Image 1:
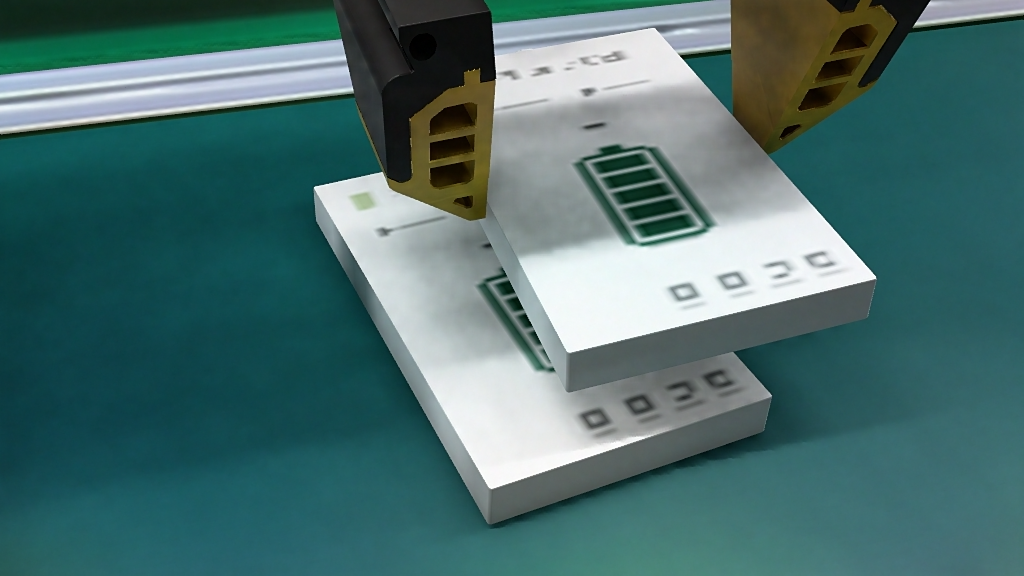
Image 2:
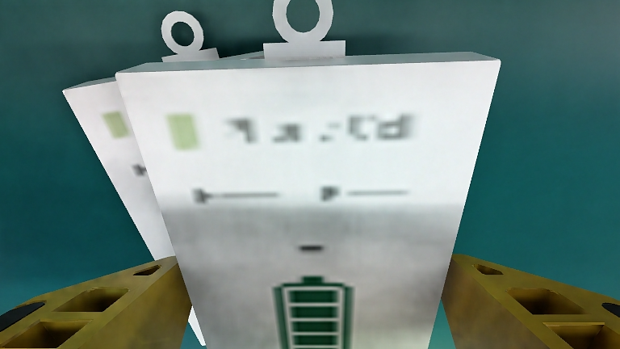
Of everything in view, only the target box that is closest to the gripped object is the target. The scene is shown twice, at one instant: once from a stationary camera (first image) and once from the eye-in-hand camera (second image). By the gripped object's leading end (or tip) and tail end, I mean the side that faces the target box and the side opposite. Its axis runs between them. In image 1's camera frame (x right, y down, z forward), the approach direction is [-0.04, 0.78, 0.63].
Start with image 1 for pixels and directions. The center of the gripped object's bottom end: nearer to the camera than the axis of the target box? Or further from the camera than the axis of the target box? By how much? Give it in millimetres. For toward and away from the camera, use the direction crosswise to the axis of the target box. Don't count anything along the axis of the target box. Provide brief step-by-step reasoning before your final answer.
Image 1: leading end at (616, 199), target box at (520, 280)
Image 2: leading end at (313, 261), target box at (241, 237)
Let g be the gap along the axis, d the offset away from image 1's camera, and s the offset to the right in image 1
s ≈ 24.8 mm
In image 1 it looks 23.7 mm out along the axis: 0.78 g + 0.62 d - 0.03 s = 23.7
In image 2 it looks 3.2 mm out along the axis: 0.66 g - 0.75 d + 0.05 s = 3.2
Solving: g = 19.7 mm, d = 14.7 mm
Answer: further, 14.7 mm
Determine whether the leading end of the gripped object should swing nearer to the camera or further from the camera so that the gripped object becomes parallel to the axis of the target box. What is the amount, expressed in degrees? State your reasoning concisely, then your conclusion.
If it were straight, the gripped object would be seen about 56° from end-on
It's seen about 54° from end-on
Its tail end leans 56 - 54 = 2° nearer to the camera, so its leading end points further from the camera
Answer: nearer, 2°
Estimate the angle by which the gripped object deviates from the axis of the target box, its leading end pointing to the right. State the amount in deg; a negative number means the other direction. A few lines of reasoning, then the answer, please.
Leading end at (616, 199)
10 mm back along its center line: (618, 169)
If it were straight, that would be at (620, 169)
The difference has a component of 1.9 px to the left
At about 3.71 px/mm, that's 1.9 / 3.71 = 0.5 mm
Its tail end leans asin(0.5 / 10) = 3° that way, so its leading end points to the right
Answer: +3
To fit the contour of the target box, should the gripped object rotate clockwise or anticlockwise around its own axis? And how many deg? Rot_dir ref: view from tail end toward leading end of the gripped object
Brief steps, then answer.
Across its leading end, its midline runs from (481, 228) to (744, 172)
Matched to the target box, that would run from (488, 238) to (736, 163)
So it's rolled about 7° clockwise
Answer: anticlockwise, 7°
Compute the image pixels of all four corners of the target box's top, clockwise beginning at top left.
(311, 186), (542, 135), (775, 396), (489, 491)
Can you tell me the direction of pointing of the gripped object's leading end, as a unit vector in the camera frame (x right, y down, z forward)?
[0.02, 0.76, 0.65]
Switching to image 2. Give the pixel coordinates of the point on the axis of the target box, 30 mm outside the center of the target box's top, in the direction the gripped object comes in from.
(225, 299)
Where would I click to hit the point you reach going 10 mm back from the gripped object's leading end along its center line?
(313, 285)
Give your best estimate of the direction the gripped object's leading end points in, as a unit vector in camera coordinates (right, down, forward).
[0.02, -0.48, 0.88]
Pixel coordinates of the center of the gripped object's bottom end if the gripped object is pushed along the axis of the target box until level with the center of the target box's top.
(311, 226)
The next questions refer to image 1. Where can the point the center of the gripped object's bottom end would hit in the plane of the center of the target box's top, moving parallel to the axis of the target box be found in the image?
(610, 256)
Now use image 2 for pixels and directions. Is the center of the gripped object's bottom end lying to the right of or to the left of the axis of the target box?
right
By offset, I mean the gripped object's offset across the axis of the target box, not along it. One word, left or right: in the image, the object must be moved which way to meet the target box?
left
